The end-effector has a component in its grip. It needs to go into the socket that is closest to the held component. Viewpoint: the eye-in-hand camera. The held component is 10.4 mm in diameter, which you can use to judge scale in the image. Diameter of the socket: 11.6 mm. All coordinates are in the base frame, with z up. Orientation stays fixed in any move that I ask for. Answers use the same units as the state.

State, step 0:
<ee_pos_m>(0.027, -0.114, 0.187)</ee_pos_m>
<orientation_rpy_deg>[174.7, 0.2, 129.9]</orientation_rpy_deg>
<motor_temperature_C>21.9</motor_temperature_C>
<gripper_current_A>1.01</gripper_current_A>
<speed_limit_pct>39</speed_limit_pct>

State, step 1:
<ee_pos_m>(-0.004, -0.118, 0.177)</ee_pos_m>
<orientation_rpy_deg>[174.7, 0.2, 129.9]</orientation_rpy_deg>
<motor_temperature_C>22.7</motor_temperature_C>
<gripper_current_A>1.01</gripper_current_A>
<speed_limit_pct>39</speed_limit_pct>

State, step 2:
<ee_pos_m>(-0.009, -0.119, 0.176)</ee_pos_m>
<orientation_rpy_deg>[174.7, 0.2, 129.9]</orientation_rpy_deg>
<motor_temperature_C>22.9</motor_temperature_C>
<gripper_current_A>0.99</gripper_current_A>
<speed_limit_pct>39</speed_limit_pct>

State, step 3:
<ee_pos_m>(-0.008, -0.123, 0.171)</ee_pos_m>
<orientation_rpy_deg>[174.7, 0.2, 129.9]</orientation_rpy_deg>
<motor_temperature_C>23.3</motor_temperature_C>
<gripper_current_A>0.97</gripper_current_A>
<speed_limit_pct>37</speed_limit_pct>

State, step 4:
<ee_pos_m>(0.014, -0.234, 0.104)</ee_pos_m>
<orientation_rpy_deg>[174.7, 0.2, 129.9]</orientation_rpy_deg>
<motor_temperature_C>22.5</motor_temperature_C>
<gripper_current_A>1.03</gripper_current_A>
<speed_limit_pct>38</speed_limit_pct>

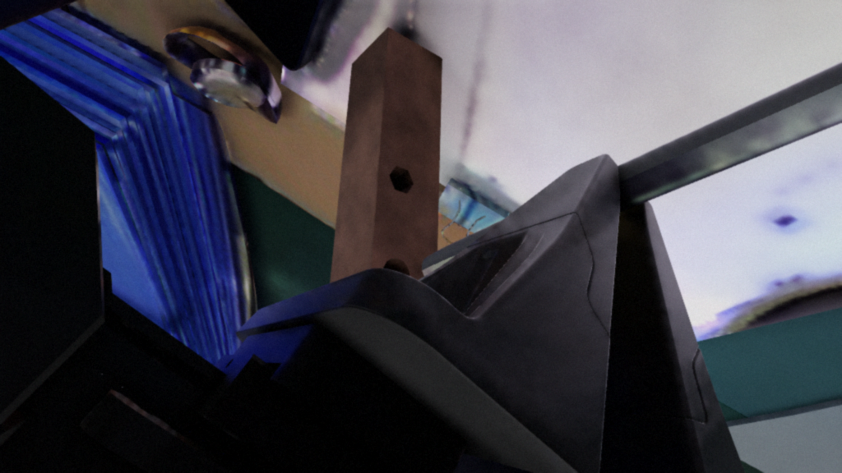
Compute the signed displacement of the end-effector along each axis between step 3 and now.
(0.022, -0.111, -0.067)

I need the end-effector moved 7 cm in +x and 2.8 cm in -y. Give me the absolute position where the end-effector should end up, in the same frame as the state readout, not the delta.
(0.084, -0.262, 0.104)
